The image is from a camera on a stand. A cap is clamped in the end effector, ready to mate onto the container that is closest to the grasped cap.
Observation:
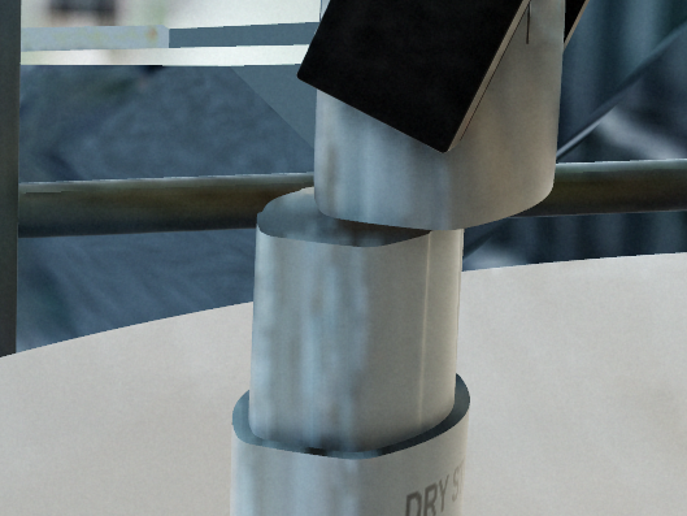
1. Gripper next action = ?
Move the cap 9.4 mm to the left and 5.5 mm nearer to the camera. Then slide it straight on.
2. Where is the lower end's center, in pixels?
(435, 186)
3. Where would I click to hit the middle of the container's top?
(363, 209)
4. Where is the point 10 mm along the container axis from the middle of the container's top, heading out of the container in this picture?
(366, 135)
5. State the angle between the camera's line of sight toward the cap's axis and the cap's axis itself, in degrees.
76
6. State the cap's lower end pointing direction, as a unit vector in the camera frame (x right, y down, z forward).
[-0.02, 0.95, 0.32]
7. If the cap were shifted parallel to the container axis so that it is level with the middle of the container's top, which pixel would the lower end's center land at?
(434, 203)
